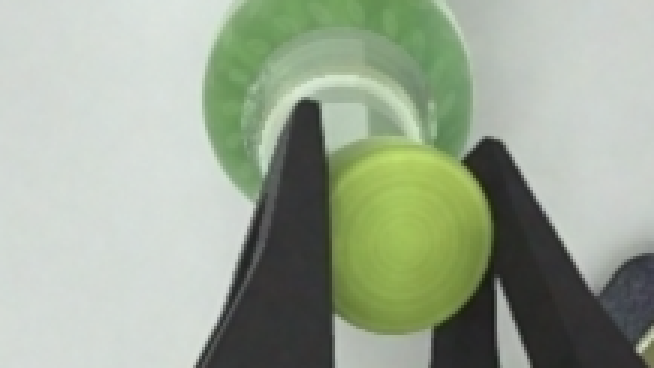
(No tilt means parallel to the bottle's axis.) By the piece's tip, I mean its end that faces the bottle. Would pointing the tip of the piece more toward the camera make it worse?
No
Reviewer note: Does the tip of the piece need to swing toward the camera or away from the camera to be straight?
The tip needs to swing 10° toward the camera.
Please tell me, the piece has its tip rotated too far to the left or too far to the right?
Too far to the left.
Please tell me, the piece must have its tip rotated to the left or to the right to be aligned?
To the right.
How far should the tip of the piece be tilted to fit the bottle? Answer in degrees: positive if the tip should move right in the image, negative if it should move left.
+13°
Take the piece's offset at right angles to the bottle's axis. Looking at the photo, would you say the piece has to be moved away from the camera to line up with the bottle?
No
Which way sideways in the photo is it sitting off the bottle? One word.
right
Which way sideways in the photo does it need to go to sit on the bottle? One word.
left
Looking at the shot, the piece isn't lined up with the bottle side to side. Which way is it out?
Right
